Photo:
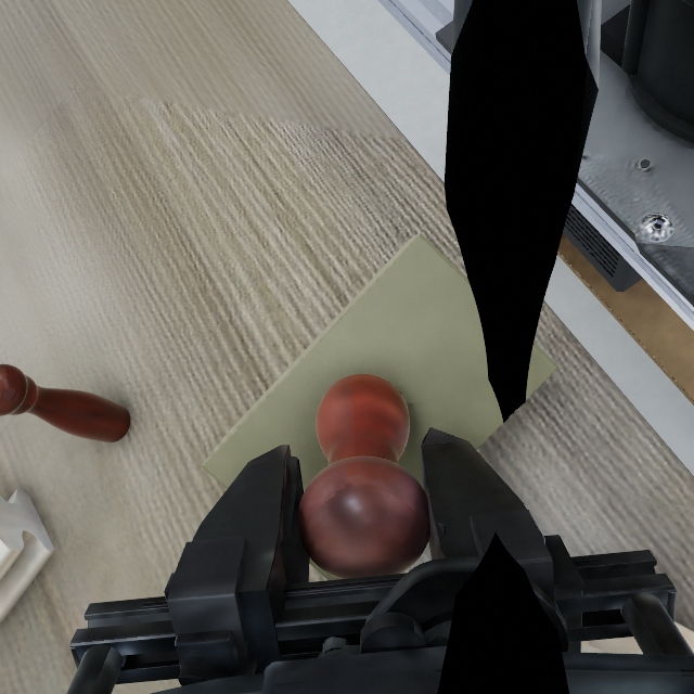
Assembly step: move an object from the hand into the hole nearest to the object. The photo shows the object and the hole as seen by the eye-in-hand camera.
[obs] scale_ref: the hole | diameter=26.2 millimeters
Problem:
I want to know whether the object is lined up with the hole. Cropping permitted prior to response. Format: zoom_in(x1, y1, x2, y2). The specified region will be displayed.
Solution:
zoom_in(220, 300, 560, 640)
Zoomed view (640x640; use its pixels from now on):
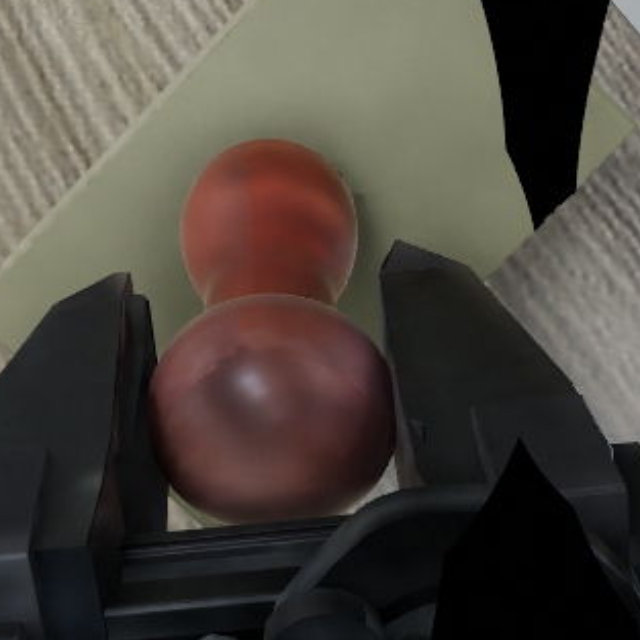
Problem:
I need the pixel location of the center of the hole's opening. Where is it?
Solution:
x=270, y=224
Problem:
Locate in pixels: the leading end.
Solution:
x=268, y=210
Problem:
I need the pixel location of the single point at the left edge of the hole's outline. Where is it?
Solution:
x=183, y=224
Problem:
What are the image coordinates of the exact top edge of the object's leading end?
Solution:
x=268, y=135
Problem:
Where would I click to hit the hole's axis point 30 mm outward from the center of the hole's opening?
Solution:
x=272, y=279
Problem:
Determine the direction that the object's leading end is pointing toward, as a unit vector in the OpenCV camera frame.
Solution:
[0.01, -0.38, 0.92]
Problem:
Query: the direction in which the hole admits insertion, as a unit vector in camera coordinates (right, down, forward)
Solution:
[0.01, -0.12, 0.99]
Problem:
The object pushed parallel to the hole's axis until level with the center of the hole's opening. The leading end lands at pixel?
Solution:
x=268, y=201
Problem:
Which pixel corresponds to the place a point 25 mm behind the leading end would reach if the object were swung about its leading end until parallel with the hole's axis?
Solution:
x=270, y=254
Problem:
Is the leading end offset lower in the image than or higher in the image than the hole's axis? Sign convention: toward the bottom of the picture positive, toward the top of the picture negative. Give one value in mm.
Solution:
-3.6
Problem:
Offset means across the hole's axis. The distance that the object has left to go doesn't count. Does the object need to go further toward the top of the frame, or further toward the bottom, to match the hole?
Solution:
Further toward the bottom
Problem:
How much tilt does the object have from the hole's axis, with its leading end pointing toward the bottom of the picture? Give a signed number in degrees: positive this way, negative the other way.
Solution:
-16
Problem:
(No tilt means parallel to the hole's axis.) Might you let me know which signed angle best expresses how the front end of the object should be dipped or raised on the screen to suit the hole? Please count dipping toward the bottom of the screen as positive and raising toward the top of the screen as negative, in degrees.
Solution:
+16°
